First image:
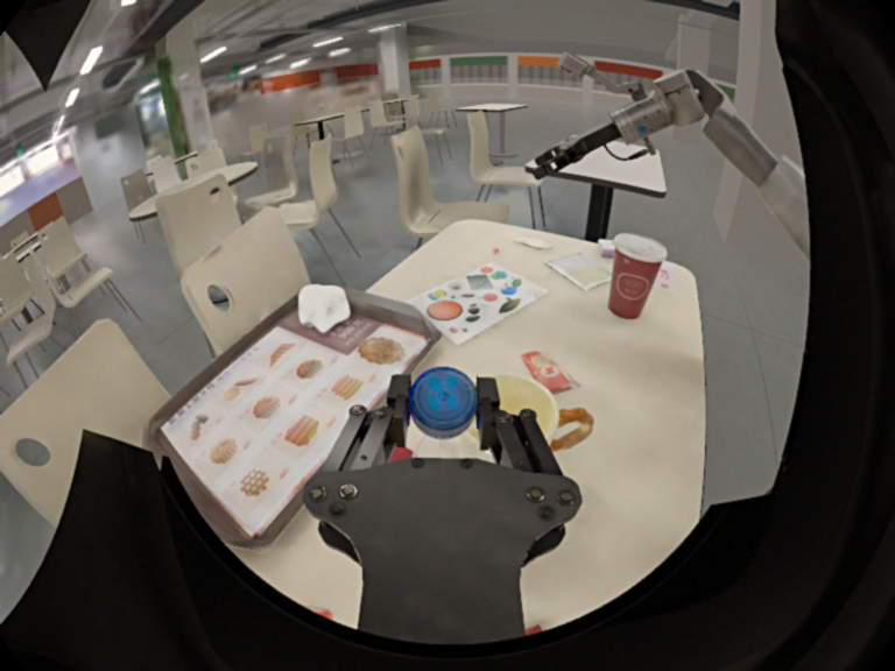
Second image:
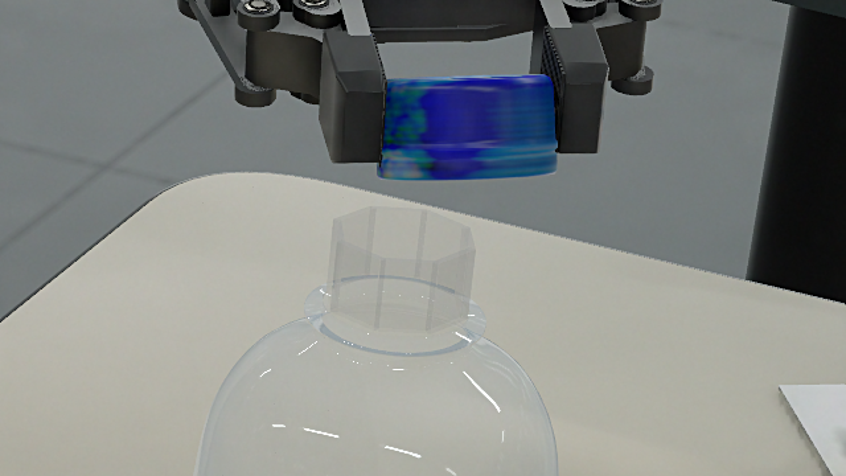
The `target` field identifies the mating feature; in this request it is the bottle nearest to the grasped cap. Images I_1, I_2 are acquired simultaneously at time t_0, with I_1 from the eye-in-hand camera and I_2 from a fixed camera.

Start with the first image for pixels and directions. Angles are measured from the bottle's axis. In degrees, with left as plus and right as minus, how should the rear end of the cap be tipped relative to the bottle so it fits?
+4°

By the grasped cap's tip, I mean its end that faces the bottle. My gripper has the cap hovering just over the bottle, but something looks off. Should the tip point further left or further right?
Further right.

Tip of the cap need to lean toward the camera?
Yes

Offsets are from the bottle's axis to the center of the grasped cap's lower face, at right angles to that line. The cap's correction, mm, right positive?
9.6 mm

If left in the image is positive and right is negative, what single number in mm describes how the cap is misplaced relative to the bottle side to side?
+9.6 mm

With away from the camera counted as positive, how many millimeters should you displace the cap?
-2.2 mm

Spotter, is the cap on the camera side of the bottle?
No
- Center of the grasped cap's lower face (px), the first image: (442, 408)
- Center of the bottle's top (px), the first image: (463, 426)
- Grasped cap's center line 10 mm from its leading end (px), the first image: (443, 401)
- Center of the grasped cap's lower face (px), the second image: (467, 175)
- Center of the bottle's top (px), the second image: (403, 234)
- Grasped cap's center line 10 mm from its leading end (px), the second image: (465, 117)
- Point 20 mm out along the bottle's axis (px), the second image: (415, 128)
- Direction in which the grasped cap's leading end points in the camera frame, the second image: [0.03, 1.00, 0.07]
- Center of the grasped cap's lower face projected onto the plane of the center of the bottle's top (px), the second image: (459, 240)
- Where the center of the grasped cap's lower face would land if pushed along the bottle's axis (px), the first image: (444, 423)
